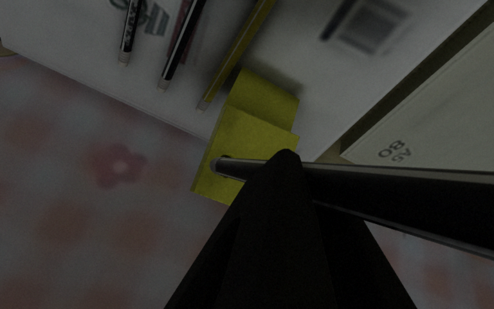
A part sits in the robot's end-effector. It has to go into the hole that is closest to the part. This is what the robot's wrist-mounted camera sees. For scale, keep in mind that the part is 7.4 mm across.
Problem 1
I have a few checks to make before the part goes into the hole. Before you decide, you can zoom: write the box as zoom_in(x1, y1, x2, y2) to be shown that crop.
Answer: zoom_in(160, 120, 260, 220)
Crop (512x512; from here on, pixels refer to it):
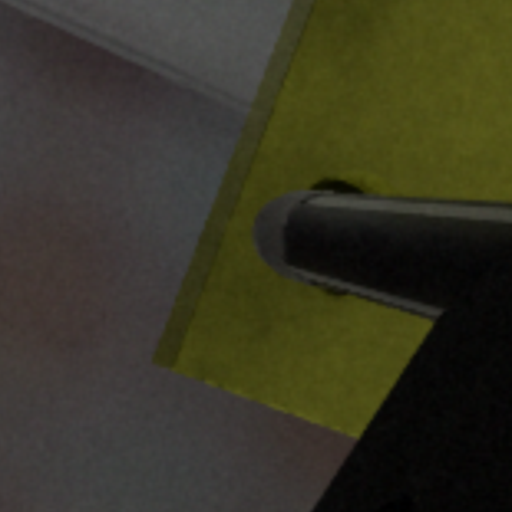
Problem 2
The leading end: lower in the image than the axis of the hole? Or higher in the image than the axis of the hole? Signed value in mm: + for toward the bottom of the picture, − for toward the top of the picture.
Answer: 0.2
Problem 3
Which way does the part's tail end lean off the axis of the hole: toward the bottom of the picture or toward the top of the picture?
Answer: Down
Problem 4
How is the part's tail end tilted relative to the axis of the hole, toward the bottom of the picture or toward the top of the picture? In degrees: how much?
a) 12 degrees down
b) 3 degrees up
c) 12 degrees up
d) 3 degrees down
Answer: d
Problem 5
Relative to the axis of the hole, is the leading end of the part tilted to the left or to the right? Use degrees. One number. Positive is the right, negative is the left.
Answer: 0
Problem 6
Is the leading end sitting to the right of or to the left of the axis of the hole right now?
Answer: Left
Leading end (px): (289, 233)
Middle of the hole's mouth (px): (354, 235)
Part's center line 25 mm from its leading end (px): (355, 244)
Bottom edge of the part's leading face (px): (288, 272)
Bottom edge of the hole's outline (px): (354, 300)
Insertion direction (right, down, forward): [-0.28, 0.06, 0.96]
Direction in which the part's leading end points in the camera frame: [-0.28, 0.00, 0.96]
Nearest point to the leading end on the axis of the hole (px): (386, 231)
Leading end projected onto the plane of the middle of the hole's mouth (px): (264, 236)
